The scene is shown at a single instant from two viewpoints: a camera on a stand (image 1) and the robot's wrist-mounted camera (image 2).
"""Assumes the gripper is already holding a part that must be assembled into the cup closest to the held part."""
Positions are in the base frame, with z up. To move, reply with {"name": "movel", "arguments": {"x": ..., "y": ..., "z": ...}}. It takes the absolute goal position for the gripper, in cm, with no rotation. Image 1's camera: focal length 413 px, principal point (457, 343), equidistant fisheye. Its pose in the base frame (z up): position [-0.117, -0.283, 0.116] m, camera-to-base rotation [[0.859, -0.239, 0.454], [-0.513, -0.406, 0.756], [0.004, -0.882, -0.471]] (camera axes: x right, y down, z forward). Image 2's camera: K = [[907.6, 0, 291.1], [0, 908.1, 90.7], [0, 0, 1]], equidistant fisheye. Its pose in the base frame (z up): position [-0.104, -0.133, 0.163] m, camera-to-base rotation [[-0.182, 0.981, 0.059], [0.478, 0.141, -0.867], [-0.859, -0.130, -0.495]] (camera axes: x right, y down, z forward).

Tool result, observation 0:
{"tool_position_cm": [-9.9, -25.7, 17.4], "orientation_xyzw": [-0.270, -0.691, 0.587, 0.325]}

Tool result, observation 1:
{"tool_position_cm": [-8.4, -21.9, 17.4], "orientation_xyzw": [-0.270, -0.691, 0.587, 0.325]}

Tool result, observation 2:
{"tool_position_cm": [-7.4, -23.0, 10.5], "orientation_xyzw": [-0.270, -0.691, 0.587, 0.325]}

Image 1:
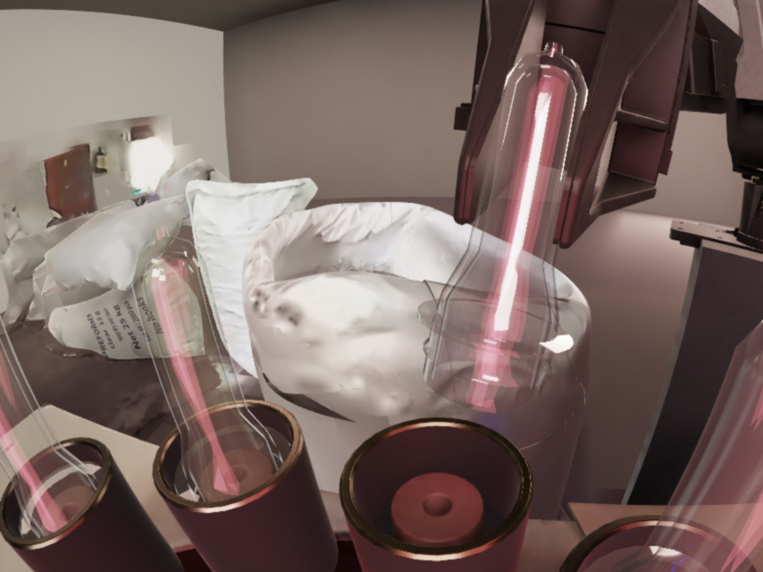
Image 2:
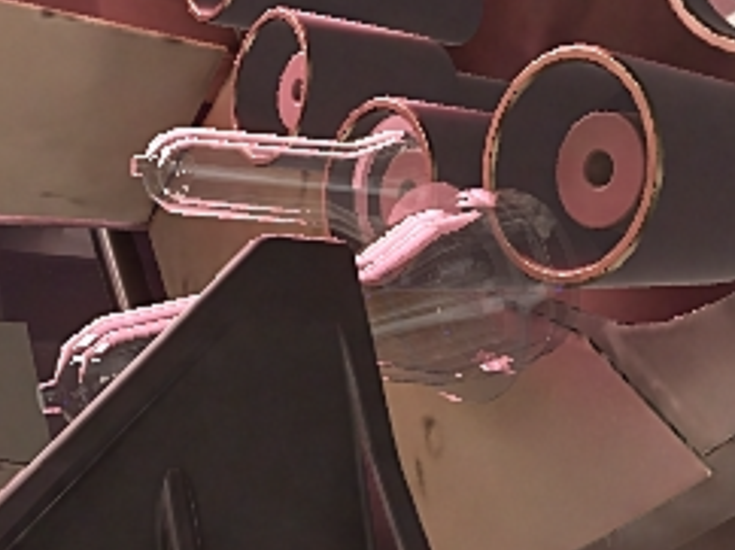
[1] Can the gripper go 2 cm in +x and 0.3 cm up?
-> {"name": "movel", "arguments": {"x": -5.4, "y": -23.0, "z": 10.8}}
